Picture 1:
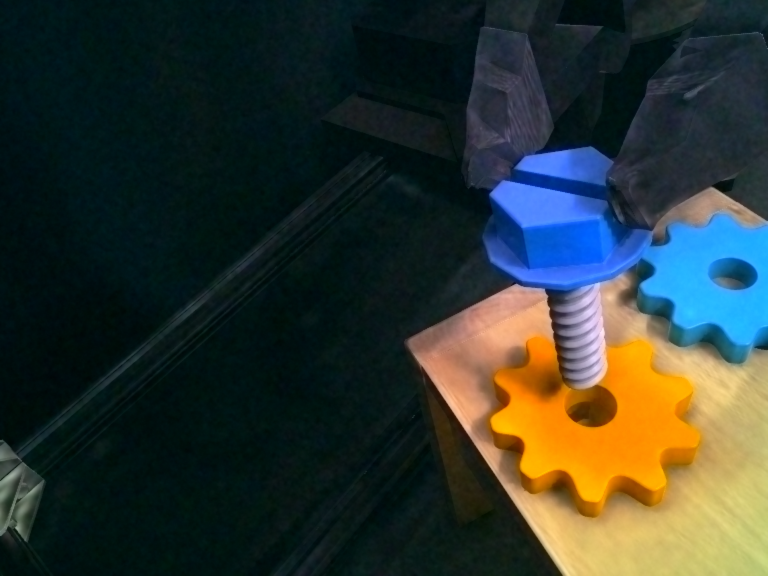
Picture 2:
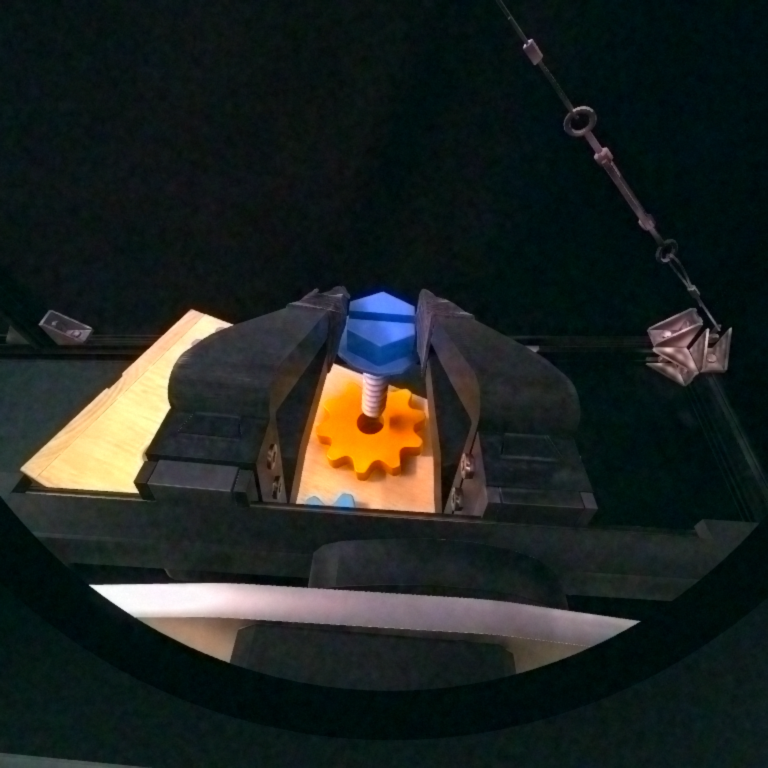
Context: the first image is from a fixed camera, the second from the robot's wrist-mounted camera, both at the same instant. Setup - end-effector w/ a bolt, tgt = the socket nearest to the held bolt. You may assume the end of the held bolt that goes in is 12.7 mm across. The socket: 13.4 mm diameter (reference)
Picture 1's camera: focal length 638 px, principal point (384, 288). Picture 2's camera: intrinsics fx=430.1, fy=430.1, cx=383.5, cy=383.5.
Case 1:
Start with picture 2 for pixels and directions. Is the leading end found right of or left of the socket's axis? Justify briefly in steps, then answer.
Leading end at (373, 407), socket at (370, 422)
Gap along the axis ≈ 12.4 mm
Pushed straight in, it lands at (375, 421)
Its miss has a component of 4.9 px right
Scale that way ≈ 2.05 px/mm
Offset = 4.9 / 2.05 = 2.4 mm
=> right

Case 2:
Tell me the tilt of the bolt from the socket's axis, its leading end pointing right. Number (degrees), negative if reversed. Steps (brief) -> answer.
Leading end at (373, 407)
50 mm back along its center line: (380, 334)
If it were straight, that would be at (364, 334)
The difference has a component of 16.2 px right
At about 2.68 px/mm, that's 16.2 / 2.68 = 6.0 mm
Its upper end leans asin(6.0 / 50) = 7° that way, so its leading end points left
=> -7
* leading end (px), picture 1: (582, 375)
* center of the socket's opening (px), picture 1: (590, 404)
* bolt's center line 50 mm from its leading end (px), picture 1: (561, 223)
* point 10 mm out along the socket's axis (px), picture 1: (591, 383)
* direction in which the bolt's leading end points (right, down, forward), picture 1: [0.29, 0.71, 0.64]
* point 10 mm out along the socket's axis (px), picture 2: (369, 411)
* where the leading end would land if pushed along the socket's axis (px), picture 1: (581, 401)
